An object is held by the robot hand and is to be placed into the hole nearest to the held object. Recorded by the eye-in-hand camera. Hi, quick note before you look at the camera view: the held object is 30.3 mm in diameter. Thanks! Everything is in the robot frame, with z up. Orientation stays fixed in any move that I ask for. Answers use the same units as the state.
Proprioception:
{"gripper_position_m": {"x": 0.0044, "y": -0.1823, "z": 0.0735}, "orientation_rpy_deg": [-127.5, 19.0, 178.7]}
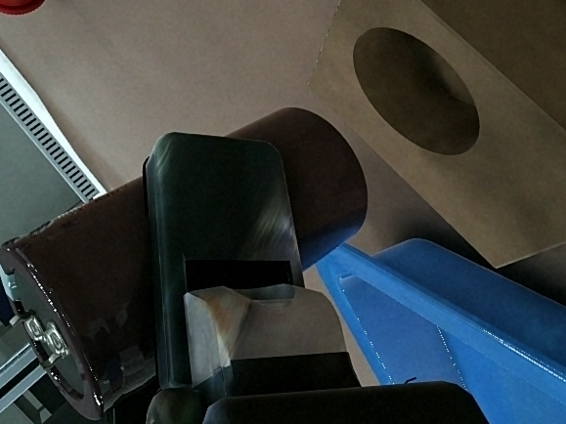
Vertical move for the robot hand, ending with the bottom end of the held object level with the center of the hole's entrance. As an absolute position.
{"x": 0.0044, "y": -0.1823, "z": 0.0471}
